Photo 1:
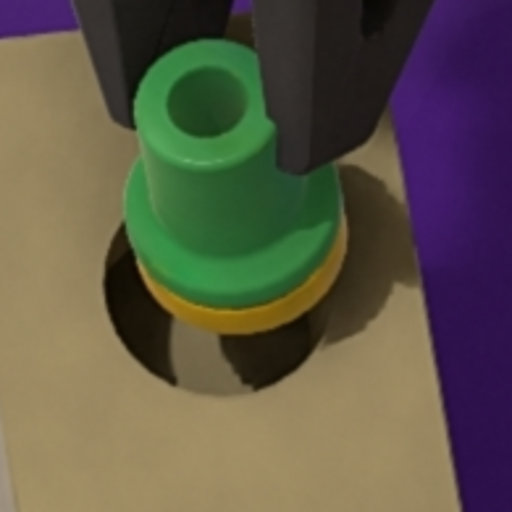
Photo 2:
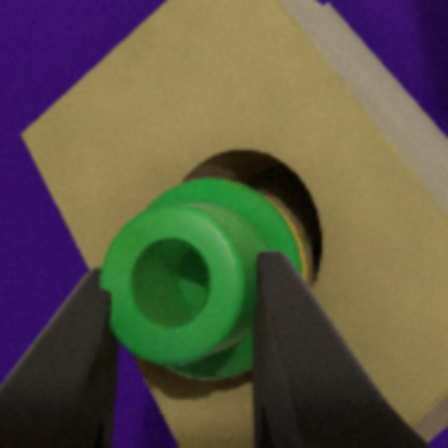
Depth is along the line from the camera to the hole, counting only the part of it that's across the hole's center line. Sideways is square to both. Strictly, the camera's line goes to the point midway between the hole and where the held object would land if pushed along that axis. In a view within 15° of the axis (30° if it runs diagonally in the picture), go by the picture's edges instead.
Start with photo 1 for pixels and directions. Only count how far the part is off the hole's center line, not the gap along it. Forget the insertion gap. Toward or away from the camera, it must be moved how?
Toward the camera
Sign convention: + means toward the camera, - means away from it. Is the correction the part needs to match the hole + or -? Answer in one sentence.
The correction is +.
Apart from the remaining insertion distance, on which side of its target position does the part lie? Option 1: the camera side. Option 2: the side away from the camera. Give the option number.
2
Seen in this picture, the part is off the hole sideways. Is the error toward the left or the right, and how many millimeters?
Toward the right, 0.6 mm
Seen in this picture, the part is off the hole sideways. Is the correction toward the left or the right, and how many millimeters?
Toward the left, 0.6 mm
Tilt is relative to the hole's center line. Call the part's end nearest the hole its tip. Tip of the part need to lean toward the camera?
No
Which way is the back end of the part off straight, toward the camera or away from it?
Away from the camera, by 5°.
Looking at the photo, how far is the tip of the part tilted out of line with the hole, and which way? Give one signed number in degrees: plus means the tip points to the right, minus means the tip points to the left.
16°
